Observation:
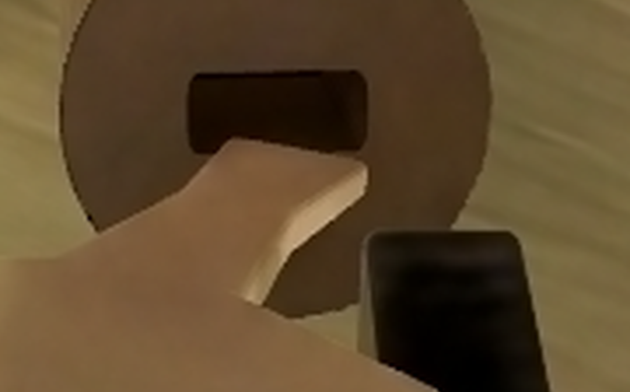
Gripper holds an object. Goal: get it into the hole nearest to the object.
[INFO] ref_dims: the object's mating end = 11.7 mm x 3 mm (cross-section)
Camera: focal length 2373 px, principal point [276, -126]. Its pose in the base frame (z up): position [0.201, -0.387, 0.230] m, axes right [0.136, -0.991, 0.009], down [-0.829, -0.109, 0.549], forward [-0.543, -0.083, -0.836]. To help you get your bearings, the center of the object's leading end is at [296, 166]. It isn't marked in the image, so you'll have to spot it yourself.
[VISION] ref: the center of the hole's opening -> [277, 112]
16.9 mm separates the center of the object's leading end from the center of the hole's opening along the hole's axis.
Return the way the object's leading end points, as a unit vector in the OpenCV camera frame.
[0.07, 0.07, 1.00]
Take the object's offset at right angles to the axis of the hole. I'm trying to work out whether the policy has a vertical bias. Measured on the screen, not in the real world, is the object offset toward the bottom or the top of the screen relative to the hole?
Bottom
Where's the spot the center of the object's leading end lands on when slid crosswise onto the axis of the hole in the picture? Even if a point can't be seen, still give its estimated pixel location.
[296, 157]
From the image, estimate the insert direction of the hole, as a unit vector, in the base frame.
[-0.45, 0.02, -0.89]
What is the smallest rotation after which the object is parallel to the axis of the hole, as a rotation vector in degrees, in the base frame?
[9, -10, -5]
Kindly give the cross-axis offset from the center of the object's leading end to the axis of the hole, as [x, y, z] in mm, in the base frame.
[0.6, 0.1, -0.3]
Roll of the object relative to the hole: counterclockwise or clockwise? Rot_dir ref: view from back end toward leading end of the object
clockwise
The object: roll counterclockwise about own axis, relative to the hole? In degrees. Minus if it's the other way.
-11
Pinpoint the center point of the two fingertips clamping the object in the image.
[171, 388]
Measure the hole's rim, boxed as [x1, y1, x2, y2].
[186, 70, 368, 155]
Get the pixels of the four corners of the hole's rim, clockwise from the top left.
[186, 73], [368, 70], [367, 151], [187, 155]
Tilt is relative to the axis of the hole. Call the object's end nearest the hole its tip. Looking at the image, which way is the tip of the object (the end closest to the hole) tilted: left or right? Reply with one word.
right
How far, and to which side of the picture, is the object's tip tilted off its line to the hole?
9° to the right
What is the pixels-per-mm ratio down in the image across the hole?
11.0
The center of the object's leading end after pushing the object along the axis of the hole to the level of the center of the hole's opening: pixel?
[277, 120]
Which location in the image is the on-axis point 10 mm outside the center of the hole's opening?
[288, 138]
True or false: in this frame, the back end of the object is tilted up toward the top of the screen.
True
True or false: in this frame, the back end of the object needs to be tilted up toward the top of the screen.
False
